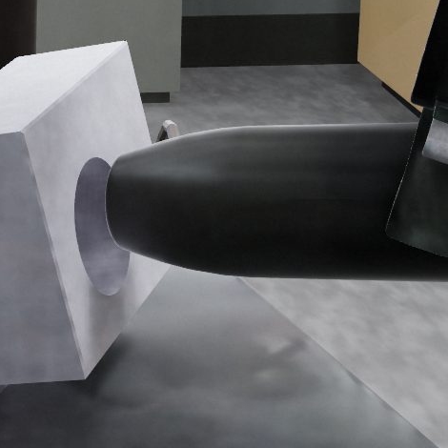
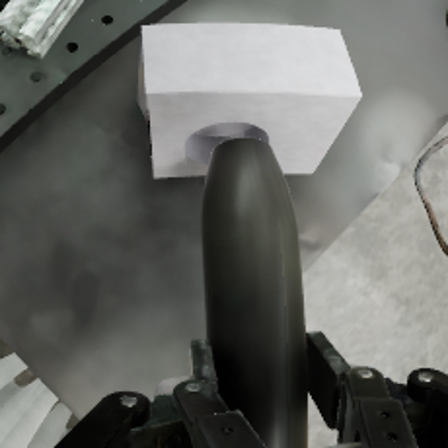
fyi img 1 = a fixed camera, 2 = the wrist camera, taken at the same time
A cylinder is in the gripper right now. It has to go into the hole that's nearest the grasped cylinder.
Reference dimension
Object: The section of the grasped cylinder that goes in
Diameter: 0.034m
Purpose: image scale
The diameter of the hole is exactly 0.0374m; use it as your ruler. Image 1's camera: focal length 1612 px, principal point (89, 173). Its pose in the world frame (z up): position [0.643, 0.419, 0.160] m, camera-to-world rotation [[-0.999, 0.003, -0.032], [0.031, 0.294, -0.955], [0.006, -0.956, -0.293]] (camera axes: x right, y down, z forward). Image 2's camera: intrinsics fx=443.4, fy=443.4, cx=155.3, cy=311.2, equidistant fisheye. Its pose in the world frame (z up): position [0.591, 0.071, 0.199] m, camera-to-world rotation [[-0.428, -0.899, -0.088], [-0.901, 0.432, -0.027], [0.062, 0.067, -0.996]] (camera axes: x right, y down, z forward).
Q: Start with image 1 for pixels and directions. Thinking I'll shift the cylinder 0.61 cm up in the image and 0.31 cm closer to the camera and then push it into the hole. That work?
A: Not yet. That move goes the wrong way. Tilt the cylinder's tail end 6° up in the image, pivoting on its leading end. Move the cylinder 0.61 cm down in the image and 0.31 cm closer to the camera. Then guide it straight in.
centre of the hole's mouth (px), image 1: (103, 226)
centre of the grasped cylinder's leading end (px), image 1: (119, 201)
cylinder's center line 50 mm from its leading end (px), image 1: (300, 202)
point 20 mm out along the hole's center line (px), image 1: (172, 218)
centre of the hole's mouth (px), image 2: (226, 145)
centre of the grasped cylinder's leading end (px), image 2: (241, 148)
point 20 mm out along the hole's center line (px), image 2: (232, 187)
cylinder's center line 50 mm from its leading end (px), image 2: (251, 266)
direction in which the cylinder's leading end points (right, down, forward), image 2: [-0.04, -1.00, 0.05]
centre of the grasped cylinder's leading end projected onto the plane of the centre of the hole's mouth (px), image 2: (239, 139)
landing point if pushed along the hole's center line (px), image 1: (105, 203)
